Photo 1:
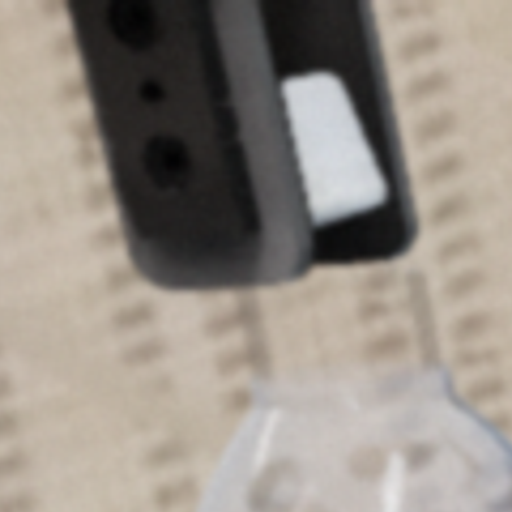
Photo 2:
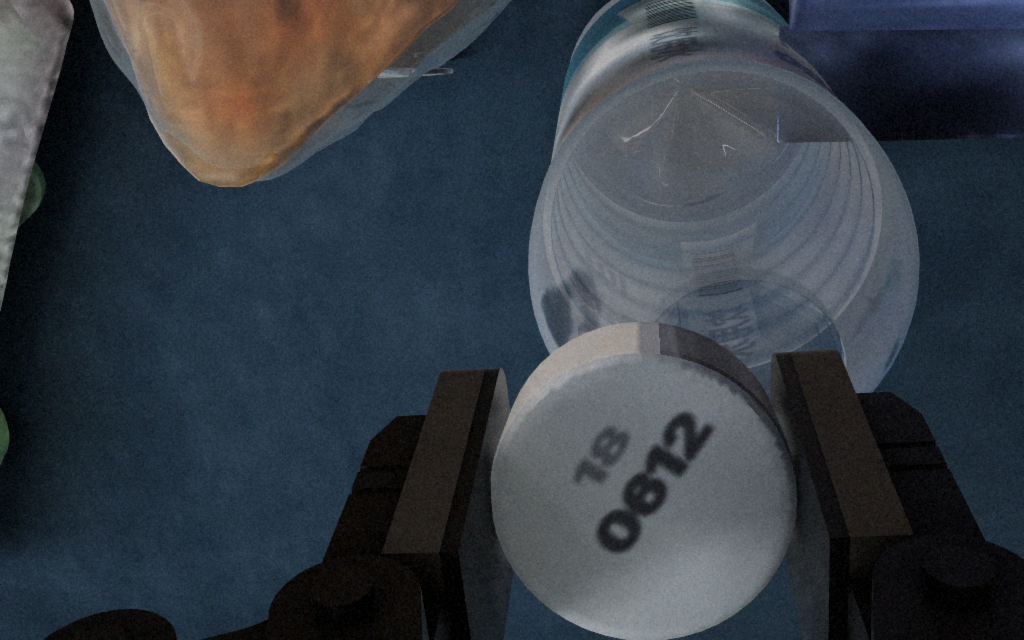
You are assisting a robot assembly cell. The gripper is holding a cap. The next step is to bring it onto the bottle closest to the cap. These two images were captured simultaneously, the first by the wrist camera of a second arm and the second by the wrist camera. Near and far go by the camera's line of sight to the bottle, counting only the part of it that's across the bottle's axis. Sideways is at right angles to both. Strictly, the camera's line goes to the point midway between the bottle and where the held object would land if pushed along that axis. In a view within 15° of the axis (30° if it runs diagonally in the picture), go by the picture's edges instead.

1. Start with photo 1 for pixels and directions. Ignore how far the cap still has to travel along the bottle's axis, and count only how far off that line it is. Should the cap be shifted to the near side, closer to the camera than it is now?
No

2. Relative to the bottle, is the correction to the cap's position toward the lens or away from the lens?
Away from the lens

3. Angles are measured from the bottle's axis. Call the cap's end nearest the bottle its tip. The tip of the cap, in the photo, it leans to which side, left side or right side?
right

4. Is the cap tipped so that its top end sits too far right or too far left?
left

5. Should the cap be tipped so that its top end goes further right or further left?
right

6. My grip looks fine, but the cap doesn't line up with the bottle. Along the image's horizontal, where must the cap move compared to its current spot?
To the right of it.

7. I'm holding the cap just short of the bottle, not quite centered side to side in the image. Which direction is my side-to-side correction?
Rightward.

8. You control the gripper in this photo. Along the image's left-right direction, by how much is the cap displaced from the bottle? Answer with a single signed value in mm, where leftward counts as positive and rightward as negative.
+5.4 mm
